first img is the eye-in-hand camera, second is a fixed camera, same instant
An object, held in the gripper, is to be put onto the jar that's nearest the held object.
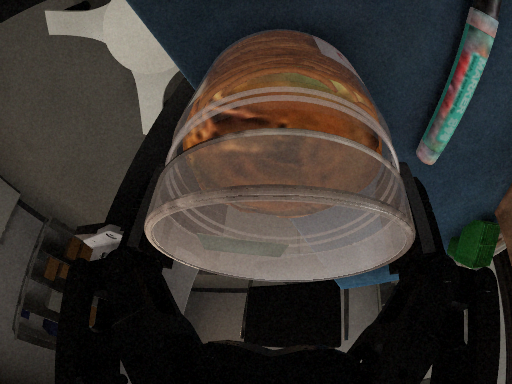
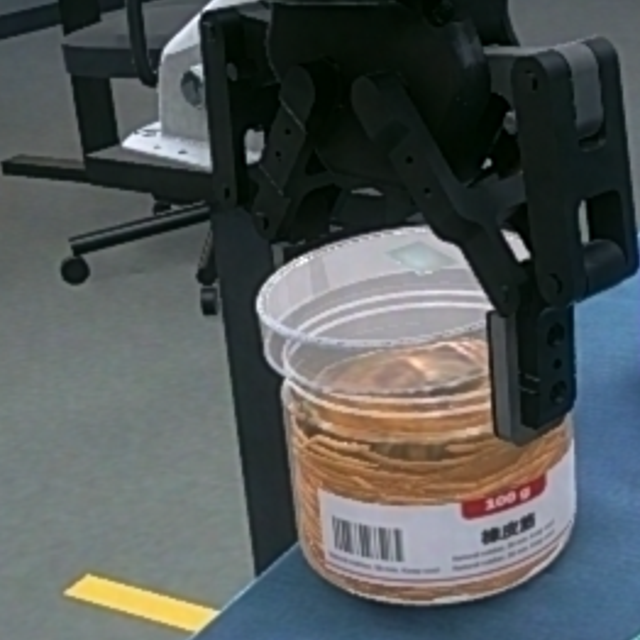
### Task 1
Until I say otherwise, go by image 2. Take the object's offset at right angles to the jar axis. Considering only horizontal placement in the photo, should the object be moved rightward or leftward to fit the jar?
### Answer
It should be moved rightward.
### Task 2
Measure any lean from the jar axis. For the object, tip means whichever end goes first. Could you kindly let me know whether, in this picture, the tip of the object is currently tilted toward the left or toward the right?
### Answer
The tip is tilted toward the right.
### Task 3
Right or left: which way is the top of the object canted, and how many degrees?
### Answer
Left, 4 degrees
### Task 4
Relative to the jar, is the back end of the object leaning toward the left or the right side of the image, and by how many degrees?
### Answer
Toward the left side, 4 degrees
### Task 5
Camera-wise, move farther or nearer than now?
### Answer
Farther
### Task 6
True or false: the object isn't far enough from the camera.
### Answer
True
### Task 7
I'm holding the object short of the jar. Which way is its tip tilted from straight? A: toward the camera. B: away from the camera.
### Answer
B
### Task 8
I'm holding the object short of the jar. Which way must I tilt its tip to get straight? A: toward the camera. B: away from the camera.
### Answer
A
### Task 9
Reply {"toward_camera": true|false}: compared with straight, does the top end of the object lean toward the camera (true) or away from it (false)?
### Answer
{"toward_camera": true}
